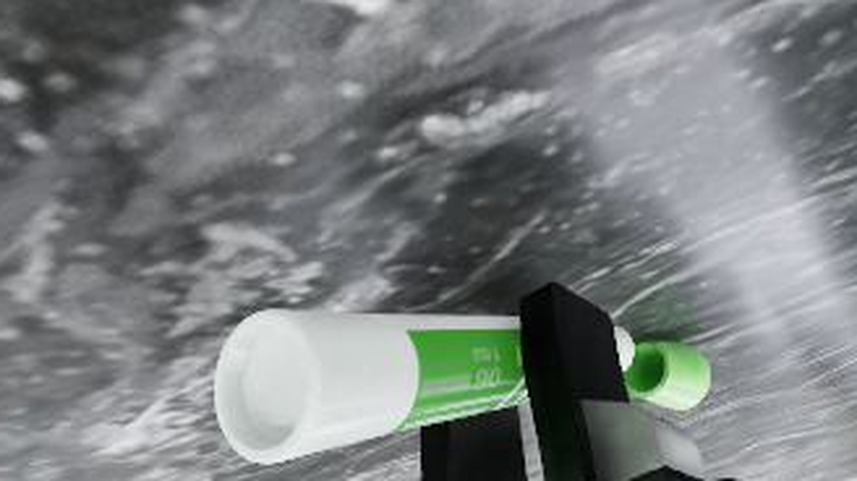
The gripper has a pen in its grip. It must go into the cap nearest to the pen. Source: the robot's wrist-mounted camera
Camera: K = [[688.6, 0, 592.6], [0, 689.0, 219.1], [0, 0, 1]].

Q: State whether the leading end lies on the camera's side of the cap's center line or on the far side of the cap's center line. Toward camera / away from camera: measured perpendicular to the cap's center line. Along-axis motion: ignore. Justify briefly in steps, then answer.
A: Leading end at (631, 351), cap at (643, 367)
Gap along the axis ≈ 1.3 mm
Pushed straight in, it lands at (633, 351)
Its miss has a component of 13.3 px away from the camera
Scale that way ≈ 3.22 px/mm
Offset = 13.3 / 3.22 = 4.1 mm
=> far side

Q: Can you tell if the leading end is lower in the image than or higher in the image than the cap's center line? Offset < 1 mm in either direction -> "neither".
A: higher

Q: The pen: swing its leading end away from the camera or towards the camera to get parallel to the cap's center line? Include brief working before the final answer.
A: Leading end at (631, 351)
50 mm back along its center line: (537, 361)
If it were straight, that would be at (513, 318)
The difference has a component of 31.1 px towards the camera
At about 3.68 px/mm, that's 31.1 / 3.68 = 8.5 mm
Its back end leans asin(8.5 / 50) = 10° that way, so its leading end points away from the camera
=> towards

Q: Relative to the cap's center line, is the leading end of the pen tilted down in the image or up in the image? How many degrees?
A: up, 8 degrees

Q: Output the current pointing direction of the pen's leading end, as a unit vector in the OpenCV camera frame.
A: [0.43, 0.13, 0.89]
